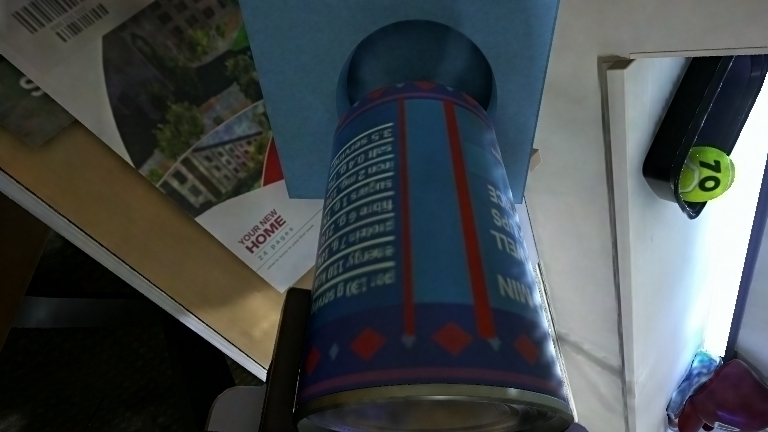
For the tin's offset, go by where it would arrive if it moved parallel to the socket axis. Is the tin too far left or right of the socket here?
right

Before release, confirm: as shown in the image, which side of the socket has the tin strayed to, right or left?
Right

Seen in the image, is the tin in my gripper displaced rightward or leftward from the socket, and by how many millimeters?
Rightward, 2.9 mm

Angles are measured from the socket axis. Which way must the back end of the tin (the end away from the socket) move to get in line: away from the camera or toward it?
Toward it

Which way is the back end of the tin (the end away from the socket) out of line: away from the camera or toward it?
Away from the camera

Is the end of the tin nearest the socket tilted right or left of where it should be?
left

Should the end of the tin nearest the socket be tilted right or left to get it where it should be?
right

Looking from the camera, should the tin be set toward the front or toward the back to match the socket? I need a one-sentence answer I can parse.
It should be set toward the front.

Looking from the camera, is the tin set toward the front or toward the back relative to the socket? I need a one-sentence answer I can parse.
It is set toward the back.

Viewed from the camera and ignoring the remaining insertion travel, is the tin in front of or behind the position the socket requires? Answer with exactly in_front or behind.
behind
